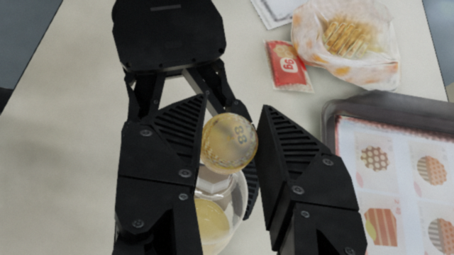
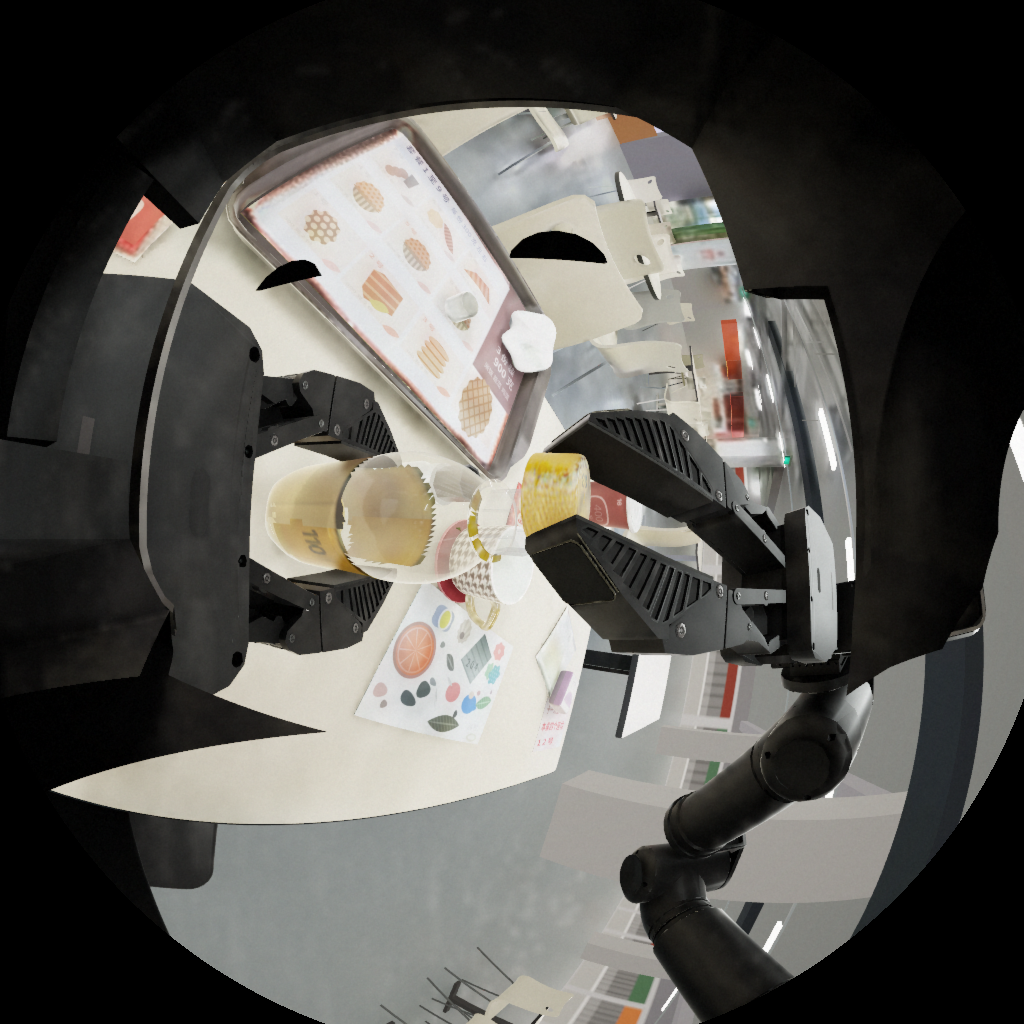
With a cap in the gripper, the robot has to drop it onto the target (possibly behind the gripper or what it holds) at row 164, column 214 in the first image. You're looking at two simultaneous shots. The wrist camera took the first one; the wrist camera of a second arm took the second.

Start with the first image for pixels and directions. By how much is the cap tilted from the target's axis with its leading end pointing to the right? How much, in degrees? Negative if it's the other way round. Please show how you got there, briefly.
Leading end at (225, 147)
10 mm back along its center line: (228, 142)
If it were straight, that would be at (227, 139)
The difference has a component of 1.6 px to the right
At about 1.89 px/mm, that's 1.6 / 1.89 = 0.8 mm
Its back end leans asin(0.8 / 10) = 5° that way, so its leading end points to the left
So: -5
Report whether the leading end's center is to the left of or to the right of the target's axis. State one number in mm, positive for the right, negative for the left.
+4.0
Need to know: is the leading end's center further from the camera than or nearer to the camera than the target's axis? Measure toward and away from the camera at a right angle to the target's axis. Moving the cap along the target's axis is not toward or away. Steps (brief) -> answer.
The first image: leading end at (225, 147), target at (214, 164)
The second image: leading end at (535, 498), target at (529, 521)
Let g be the gap along the axis, d the offset away from the first image's camera, and s the offset to the right in the first image
s ≈ 4.0 mm
In the first image it looks 10.8 mm out along the axis: 0.39 g + 0.92 d - 0.03 s = 10.8
In the second image it looks 1.6 mm out along the axis: 0.87 g - 0.44 d + 0.24 s = 1.6
Solving: g = 5.5 mm, d = 9.5 mm
So: further
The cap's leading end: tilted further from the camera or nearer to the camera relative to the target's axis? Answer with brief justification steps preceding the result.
Leading end at (225, 147)
10 mm back along its center line: (228, 142)
If it were straight, that would be at (227, 139)
The difference has a component of 3.3 px nearer to the camera
At about 1.68 px/mm, that's 3.3 / 1.68 = 2.0 mm
Its back end leans asin(2.0 / 10) = 12° that way, so its leading end points further from the camera
So: further
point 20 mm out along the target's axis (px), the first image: (217, 149)
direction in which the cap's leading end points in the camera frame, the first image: [-0.15, 0.28, 0.95]
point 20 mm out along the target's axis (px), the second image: (581, 523)
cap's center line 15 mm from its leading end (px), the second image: (579, 500)
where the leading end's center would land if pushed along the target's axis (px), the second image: (521, 498)
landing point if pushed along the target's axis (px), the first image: (224, 151)
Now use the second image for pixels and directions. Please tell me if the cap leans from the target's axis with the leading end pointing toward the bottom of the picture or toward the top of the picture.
up
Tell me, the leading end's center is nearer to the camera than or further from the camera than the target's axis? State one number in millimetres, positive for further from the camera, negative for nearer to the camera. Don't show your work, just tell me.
-6.1
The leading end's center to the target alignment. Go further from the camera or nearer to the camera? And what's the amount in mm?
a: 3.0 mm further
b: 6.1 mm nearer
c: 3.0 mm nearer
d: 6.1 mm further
d
